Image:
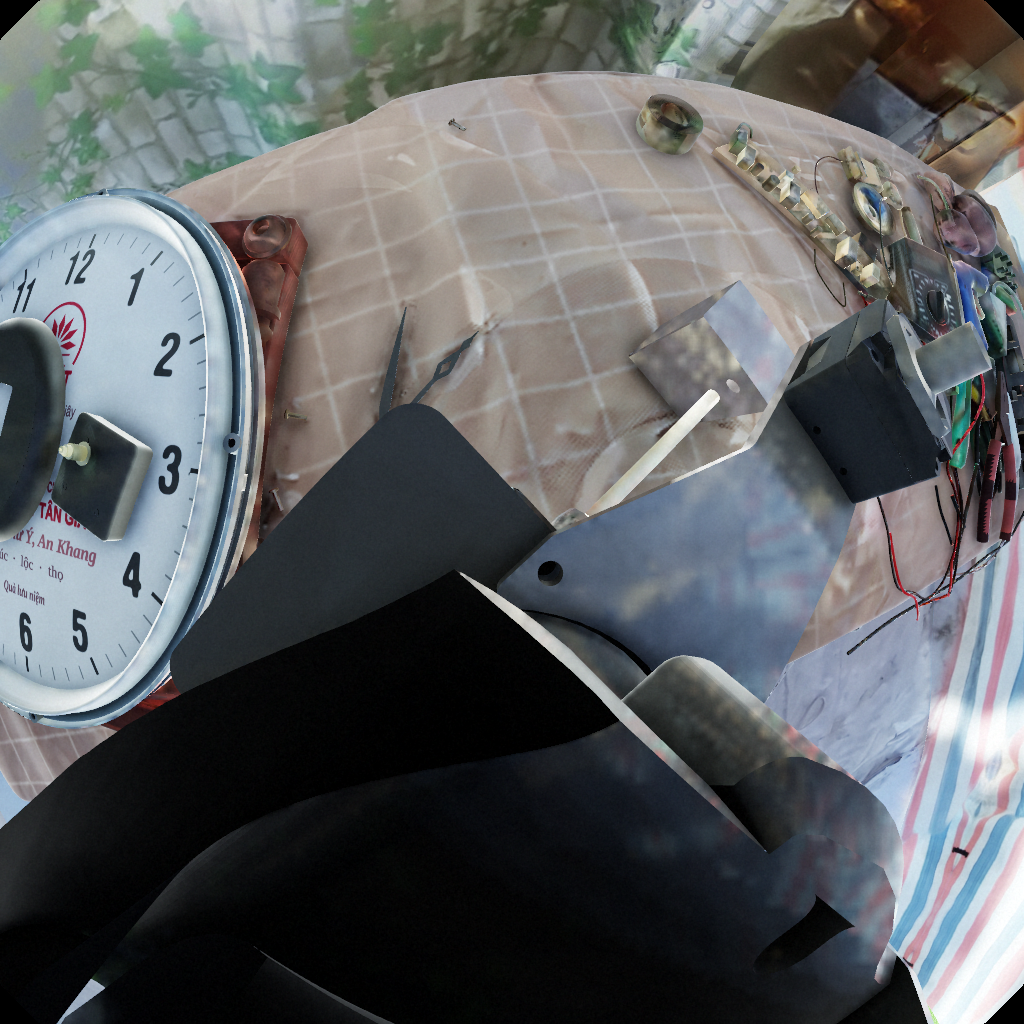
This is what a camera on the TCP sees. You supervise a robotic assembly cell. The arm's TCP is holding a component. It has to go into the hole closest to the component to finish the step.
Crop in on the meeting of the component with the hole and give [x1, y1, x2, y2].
[650, 320, 760, 430]
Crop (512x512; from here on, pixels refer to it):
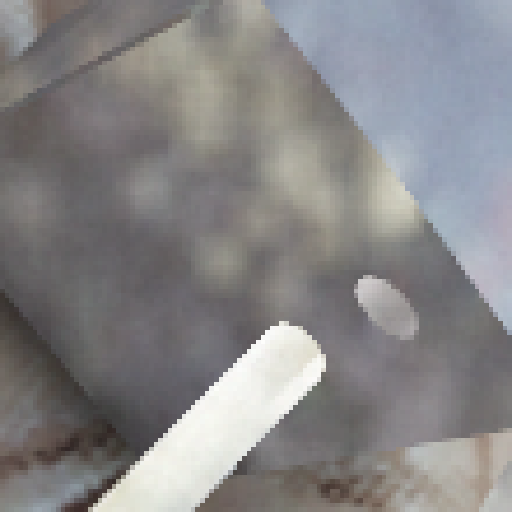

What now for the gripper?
Tilt the component's tail end 7° away from the viewer, pivoting on its leading end. Move the component 4 mm to the right. Then push it straight in.
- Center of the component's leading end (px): (296,351)
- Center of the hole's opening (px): (387,307)
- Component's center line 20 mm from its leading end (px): (180,481)
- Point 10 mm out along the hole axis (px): (329,373)
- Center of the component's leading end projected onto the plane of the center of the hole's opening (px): (359,281)
